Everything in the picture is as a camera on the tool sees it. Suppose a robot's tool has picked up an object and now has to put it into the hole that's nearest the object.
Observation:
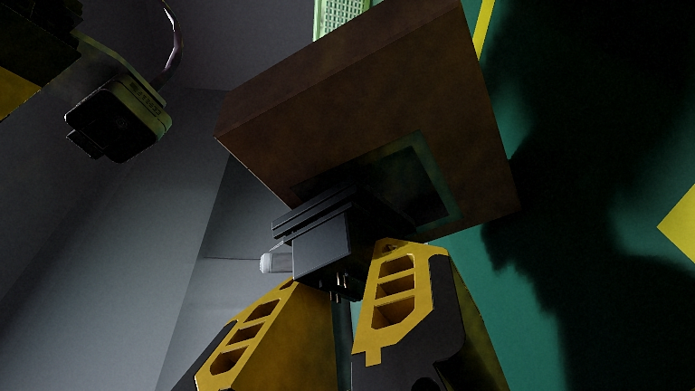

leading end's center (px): (345, 220)
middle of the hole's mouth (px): (382, 203)
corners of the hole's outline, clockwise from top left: (307, 190), (411, 144), (449, 215), (360, 247)
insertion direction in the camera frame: [-0.06, -0.73, 0.68]
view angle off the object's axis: 58°
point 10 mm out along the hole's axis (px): (385, 222)
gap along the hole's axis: 4 mm
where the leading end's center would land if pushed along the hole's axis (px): (345, 213)
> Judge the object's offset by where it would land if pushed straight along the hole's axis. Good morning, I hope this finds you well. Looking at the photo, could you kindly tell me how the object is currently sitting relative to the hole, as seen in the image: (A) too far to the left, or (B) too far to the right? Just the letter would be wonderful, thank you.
A
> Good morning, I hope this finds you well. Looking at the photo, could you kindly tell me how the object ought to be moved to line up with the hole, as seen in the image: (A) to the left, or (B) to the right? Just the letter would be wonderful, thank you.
B
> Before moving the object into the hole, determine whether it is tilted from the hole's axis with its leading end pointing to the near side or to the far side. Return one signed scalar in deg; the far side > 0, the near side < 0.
-7
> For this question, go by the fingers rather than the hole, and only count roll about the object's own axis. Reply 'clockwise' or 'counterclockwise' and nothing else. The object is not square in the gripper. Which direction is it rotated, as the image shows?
counterclockwise
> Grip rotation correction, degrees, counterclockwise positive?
-10°
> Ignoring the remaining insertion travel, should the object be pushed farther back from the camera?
No.
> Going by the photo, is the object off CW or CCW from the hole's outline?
It's off 10° CCW.
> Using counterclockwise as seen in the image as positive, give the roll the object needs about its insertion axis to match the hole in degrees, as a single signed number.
-10
